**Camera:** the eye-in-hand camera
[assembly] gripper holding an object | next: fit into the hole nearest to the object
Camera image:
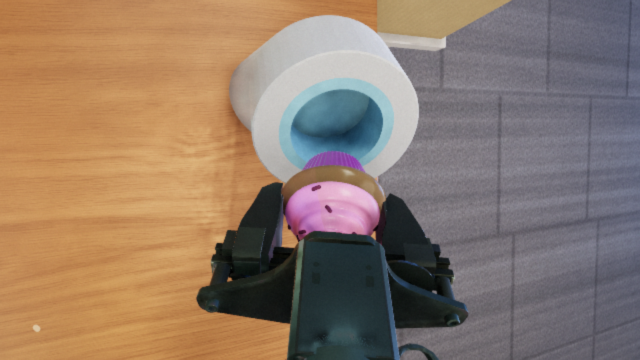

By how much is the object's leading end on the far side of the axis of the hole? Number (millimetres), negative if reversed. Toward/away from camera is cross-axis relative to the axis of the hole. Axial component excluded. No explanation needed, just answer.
7
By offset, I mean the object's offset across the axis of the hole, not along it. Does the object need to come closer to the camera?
Yes.
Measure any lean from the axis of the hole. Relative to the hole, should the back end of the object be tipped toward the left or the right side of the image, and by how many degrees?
Toward the right side, 12 degrees
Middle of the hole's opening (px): (337, 131)
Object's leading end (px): (333, 171)
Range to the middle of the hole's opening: 22.4 cm
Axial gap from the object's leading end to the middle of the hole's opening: 23 mm
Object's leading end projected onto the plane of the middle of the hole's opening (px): (326, 144)
